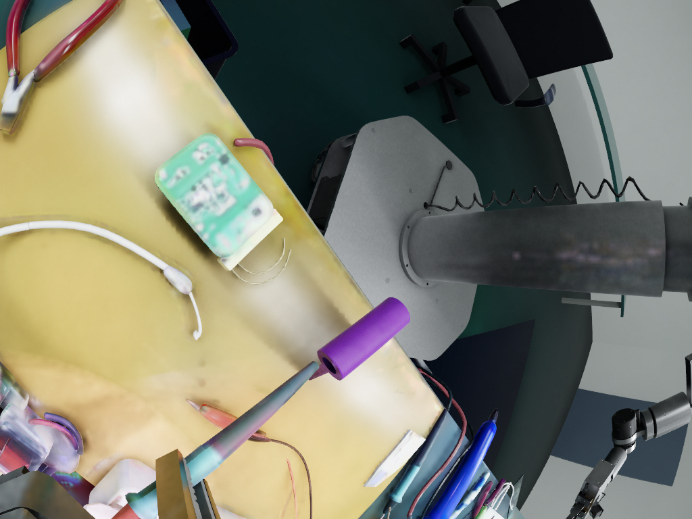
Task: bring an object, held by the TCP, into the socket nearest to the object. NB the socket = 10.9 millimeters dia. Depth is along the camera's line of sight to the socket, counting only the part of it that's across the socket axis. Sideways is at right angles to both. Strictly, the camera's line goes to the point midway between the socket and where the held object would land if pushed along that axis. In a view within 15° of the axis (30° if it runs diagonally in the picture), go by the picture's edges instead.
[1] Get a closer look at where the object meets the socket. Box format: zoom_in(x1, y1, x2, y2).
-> zoom_in(260, 330, 360, 430)
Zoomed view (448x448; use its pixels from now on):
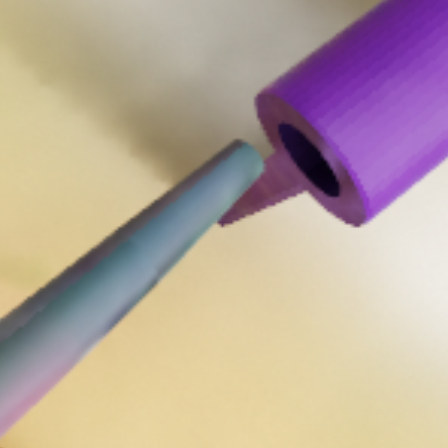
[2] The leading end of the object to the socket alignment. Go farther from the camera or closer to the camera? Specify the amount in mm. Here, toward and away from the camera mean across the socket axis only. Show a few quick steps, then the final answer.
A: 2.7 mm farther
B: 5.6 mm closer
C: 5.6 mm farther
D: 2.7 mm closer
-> Leading end at [247, 156], socket at [309, 160]
Gap along the axis ≈ 4.1 mm
Pushed straight in, it lands at [274, 137]
Its miss has a component of 13.3 px farther from the camera
Scale that way ≈ 2.36 px/mm
Offset = 13.3 / 2.36 = 5.6 mm
=> B
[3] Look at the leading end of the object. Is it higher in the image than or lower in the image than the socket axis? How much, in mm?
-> higher, 4.7 mm
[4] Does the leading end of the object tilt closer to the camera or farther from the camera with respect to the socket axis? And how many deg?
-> farther, 14°
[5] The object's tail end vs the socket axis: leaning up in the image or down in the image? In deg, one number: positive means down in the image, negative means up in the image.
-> 5
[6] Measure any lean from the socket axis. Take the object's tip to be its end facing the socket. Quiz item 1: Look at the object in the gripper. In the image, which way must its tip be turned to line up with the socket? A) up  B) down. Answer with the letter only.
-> B
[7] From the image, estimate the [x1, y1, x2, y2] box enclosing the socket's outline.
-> [278, 121, 340, 198]
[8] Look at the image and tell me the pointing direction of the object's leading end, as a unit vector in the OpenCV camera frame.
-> [0.59, -0.40, 0.71]
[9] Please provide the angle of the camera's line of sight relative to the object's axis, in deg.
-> 62°
